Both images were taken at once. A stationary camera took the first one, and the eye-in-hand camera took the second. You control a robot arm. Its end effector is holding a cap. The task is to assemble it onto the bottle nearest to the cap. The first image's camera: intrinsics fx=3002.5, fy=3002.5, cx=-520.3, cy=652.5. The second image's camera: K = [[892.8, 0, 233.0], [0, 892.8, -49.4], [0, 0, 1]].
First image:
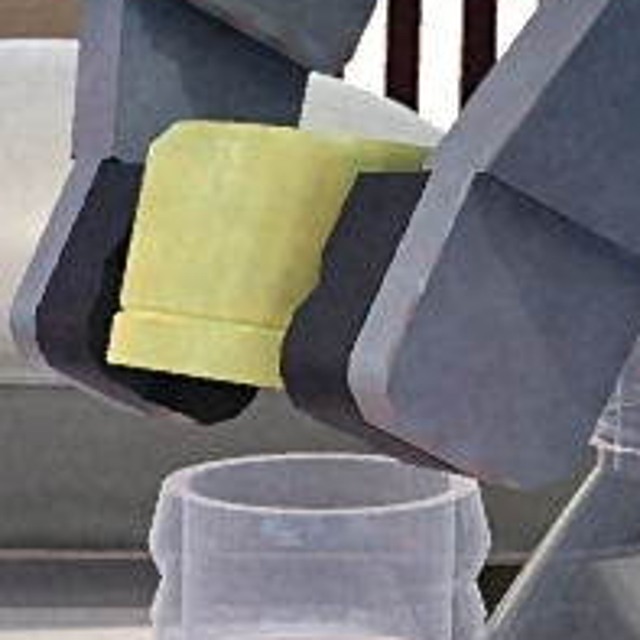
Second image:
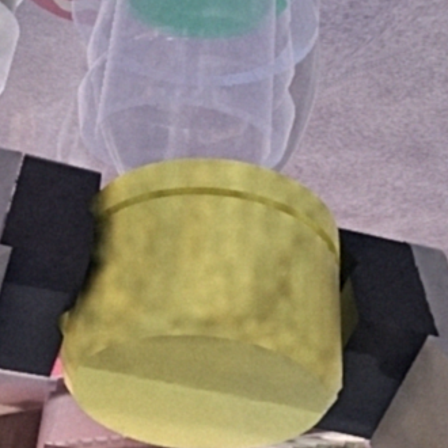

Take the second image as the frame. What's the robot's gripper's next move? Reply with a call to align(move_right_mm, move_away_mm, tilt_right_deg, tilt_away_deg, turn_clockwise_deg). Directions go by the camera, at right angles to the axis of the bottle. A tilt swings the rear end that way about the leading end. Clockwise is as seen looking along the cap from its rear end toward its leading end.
align(-4.5, -6.3, 0, 14, 0)
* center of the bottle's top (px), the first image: [318, 482]
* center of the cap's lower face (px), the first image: [302, 391]
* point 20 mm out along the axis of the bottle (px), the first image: [322, 240]
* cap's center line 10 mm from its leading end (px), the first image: [326, 266]
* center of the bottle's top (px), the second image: [182, 144]
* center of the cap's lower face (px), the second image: [211, 237]
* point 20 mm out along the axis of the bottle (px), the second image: [165, 314]
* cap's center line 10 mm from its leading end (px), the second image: [205, 314]
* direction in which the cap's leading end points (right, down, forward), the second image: [0.05, -0.64, 0.77]
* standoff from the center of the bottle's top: 9 mm
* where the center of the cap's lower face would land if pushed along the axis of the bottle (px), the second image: [216, 168]
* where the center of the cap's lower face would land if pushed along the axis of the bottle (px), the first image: [301, 501]
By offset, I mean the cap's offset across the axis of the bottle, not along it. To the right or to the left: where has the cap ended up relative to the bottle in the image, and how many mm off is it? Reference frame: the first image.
To the left, 1 mm
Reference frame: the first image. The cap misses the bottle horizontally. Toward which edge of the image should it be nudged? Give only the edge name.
right
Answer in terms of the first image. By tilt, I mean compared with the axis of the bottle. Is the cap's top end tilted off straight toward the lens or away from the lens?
Away from the lens, 9.7 degrees.
